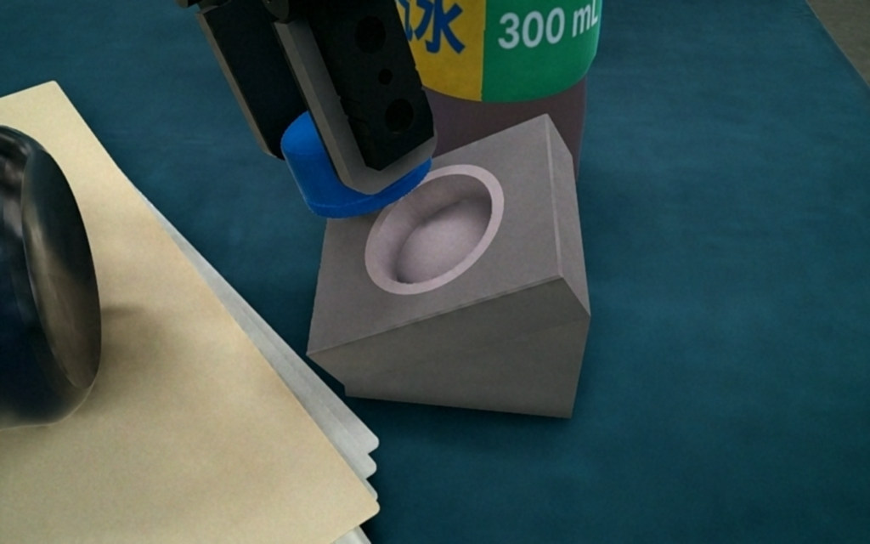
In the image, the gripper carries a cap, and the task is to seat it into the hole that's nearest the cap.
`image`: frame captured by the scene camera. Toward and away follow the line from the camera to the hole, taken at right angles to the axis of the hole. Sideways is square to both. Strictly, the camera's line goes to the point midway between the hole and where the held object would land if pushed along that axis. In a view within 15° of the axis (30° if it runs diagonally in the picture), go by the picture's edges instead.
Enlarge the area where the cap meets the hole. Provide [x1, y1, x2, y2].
[240, 60, 530, 350]
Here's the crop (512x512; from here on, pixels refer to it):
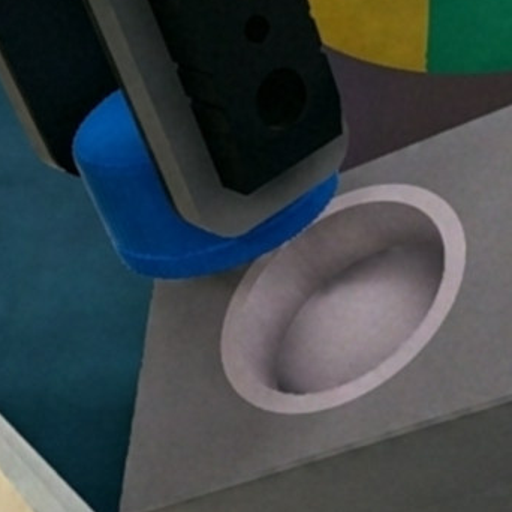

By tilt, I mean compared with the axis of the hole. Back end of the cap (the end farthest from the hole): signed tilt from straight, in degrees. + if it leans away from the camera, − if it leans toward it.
7°

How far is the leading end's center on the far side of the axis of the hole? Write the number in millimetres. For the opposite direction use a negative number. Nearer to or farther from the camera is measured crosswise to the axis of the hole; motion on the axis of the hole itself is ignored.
9.7

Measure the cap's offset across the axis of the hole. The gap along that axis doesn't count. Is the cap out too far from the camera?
Yes

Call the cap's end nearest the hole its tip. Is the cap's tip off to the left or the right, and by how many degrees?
The left, 16°

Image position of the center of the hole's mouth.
[338, 293]

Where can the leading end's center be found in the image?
[228, 210]

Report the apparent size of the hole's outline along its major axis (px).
238

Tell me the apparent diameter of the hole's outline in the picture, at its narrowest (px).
152

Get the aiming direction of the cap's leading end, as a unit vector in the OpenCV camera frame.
[0.31, 0.77, 0.56]

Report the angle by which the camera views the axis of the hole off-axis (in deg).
50

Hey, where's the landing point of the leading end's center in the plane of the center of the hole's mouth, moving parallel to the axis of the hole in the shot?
[287, 278]

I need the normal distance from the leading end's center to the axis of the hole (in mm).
10.5
